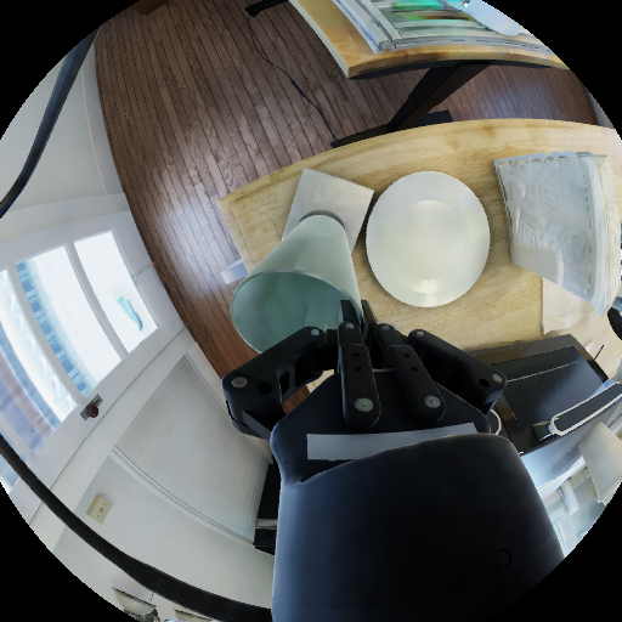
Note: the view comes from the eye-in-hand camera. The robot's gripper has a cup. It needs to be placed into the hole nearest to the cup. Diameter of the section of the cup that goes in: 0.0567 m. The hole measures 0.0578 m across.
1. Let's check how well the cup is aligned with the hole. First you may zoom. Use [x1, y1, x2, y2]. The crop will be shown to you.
[180, 160, 390, 370]
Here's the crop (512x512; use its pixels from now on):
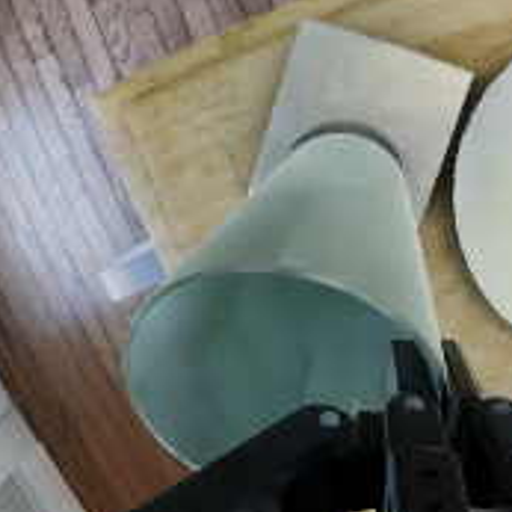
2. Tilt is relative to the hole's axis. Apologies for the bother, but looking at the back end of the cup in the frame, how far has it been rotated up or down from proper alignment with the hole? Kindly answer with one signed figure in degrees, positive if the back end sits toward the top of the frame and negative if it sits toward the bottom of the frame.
-18°
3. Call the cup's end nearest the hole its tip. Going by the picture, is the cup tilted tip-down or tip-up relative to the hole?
tip-up
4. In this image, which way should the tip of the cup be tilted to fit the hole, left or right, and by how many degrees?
Left, 5 degrees
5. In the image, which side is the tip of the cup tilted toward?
Right
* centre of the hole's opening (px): [343, 183]
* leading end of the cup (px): [343, 192]
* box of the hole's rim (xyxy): [280, 120, 406, 243]
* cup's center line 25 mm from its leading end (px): [335, 219]
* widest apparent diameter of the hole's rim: 126 px
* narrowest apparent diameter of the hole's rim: 123 px
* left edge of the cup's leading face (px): [280, 189]
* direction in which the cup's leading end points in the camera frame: [0.16, -0.67, 0.73]
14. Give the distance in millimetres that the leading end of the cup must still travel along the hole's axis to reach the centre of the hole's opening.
Can't tell exactly from nearly end-on: roughly 16 to 45 mm. A side view would settle it.
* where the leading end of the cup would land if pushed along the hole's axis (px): [344, 186]
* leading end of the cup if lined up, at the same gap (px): [341, 188]
